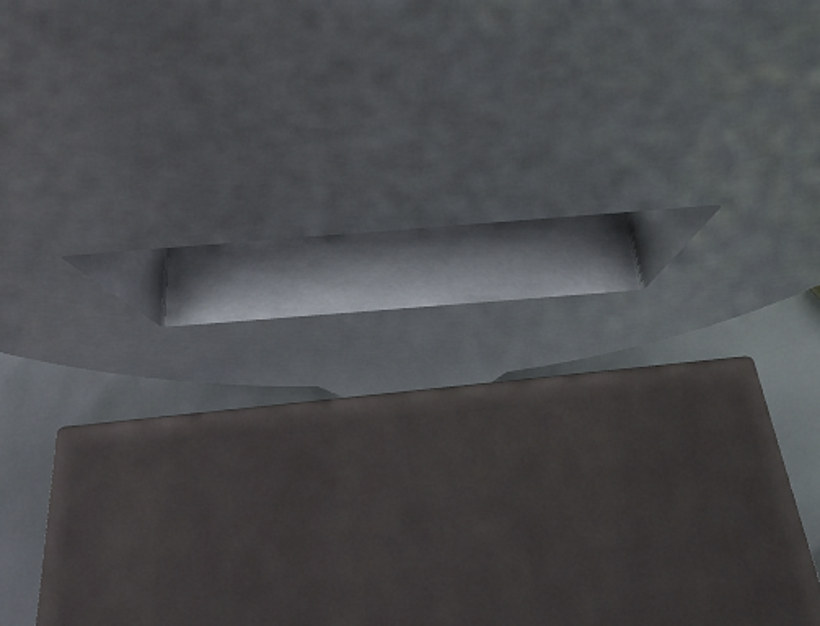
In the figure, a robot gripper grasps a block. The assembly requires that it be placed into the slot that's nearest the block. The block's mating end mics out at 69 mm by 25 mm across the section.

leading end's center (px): (410, 414)
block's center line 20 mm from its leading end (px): (427, 601)
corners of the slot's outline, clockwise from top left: (58, 256), (723, 204), (644, 289), (161, 327)
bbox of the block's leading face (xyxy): [53, 353, 755, 457]
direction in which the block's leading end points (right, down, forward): [-0.09, -0.93, 0.35]
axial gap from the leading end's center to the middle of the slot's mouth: 17.1 mm
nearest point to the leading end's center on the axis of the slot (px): (407, 413)
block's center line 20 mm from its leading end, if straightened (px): (423, 601)
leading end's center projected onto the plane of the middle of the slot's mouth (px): (400, 277)
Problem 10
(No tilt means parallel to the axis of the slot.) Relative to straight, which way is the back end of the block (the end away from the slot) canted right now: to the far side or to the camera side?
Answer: Camera side
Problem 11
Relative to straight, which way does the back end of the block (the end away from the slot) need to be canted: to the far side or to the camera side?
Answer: Far side
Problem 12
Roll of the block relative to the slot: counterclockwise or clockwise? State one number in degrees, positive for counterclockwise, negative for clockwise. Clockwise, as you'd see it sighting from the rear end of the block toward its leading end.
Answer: 1
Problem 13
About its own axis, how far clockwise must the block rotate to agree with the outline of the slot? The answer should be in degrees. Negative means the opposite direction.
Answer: 1
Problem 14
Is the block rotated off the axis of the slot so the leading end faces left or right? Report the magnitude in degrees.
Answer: left, 1°
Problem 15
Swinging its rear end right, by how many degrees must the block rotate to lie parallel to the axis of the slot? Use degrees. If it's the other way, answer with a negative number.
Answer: -1
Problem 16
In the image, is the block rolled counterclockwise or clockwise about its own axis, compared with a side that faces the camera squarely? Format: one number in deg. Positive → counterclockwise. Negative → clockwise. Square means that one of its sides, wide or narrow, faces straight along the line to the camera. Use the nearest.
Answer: 2
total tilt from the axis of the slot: 3°
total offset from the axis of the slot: 0.8 mm
